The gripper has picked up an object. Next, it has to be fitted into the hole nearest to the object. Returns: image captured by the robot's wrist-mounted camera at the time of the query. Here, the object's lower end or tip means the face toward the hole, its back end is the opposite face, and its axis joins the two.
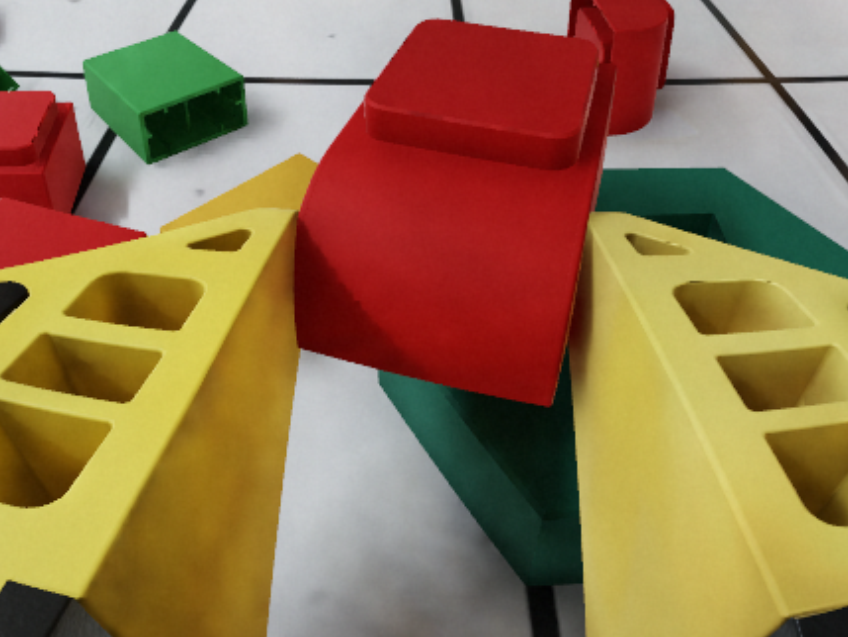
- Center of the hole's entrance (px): (661, 301)
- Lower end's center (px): (467, 250)
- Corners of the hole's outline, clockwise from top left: (550, 215), (714, 213), (794, 400), (584, 417)
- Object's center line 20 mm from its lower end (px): (473, 127)
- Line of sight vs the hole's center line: 48.3°
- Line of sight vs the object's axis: 48.9°
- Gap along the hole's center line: 22.1 mm
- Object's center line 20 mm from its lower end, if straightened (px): (474, 125)
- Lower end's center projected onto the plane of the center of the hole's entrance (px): (460, 358)
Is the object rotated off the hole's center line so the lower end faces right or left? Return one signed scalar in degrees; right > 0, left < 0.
-0.1
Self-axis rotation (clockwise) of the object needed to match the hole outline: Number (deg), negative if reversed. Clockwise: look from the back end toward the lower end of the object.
-15.5
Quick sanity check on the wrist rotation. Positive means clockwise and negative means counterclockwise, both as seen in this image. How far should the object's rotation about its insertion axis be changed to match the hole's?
-15.5°
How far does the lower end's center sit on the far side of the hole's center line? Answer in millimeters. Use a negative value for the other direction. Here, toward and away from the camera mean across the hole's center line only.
-20.1
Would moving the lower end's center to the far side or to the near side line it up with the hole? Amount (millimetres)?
Far side, 20.1 mm
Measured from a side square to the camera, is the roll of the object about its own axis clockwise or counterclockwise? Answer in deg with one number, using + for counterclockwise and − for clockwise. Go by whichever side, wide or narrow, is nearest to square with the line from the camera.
-12.3
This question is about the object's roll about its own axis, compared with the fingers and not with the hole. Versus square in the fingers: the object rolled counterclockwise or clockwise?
Clockwise
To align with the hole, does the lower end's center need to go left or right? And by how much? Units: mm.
Right, 30.3 mm
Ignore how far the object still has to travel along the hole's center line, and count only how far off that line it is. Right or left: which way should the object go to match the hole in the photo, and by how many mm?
Right, 30.3 mm
